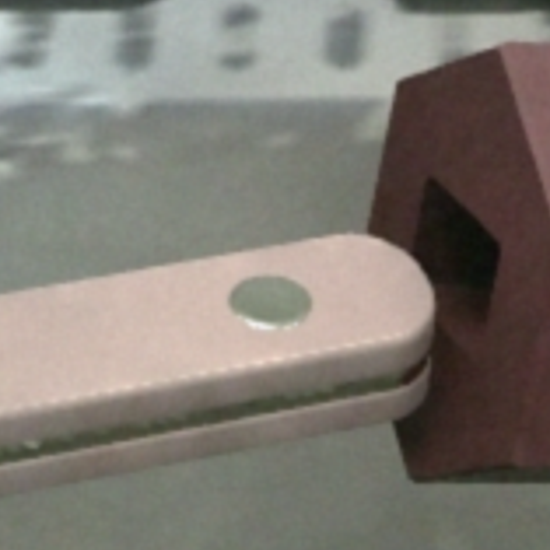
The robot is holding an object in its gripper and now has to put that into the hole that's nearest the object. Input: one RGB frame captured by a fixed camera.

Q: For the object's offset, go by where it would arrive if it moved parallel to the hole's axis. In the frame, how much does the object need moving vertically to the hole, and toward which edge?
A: 3.4 mm, toward the top edge

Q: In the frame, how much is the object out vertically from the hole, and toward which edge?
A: 3.4 mm, toward the bottom edge

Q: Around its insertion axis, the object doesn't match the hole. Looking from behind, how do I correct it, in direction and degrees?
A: Counter-clockwise by 15°

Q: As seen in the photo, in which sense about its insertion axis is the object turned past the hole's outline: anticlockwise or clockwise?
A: clockwise

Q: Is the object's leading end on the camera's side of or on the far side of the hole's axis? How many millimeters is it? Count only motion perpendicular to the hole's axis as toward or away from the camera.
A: far side, 1.4 mm

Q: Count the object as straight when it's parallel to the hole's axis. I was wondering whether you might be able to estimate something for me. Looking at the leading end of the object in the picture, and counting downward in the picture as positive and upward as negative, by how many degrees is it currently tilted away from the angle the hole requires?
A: -11°

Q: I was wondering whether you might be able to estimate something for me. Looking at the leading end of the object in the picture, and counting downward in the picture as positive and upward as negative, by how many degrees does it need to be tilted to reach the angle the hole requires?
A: +11°

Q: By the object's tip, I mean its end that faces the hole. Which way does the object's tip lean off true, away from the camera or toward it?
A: Toward

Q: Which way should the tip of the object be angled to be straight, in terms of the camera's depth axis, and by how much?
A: Away from the camera, 6°
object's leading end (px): (425, 316)
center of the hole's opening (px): (452, 266)
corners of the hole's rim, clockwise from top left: (428, 170), (502, 244), (477, 365), (404, 287)
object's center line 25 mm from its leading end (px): (71, 380)
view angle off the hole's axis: 64 degrees
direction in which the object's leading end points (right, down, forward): [0.93, -0.17, 0.33]
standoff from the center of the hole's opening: 1.3 mm
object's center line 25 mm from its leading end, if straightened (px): (78, 311)
